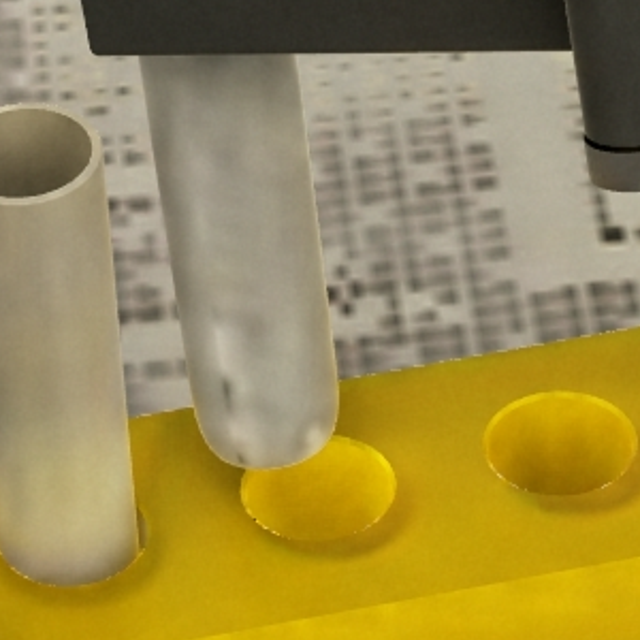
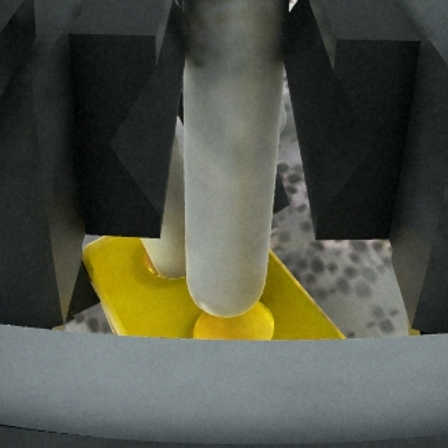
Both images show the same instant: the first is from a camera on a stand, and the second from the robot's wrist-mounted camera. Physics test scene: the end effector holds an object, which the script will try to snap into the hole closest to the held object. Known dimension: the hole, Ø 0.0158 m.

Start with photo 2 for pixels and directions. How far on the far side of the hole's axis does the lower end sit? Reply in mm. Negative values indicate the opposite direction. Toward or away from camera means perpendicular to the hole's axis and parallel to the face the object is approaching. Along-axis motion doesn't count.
+5
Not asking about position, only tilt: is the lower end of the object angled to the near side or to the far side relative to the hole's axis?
Near side
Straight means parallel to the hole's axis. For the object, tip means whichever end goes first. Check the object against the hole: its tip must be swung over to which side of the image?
Right
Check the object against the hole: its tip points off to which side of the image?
Left
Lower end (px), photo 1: (273, 449)
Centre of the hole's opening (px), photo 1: (318, 487)
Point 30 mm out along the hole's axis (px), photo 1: (306, 277)
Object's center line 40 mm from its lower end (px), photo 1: (225, 110)
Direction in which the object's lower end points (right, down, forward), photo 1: [0.13, 0.90, 0.42]
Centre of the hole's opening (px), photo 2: (233, 329)
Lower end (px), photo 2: (225, 298)
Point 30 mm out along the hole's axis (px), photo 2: (196, 239)
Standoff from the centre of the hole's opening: 5 mm
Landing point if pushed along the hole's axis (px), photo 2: (230, 311)
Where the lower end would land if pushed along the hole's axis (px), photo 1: (275, 483)
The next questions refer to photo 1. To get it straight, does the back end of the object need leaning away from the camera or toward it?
Toward the camera
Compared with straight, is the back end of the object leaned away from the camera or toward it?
Away from the camera
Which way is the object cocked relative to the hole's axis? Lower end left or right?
Right
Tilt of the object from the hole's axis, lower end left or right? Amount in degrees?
Right, 4°
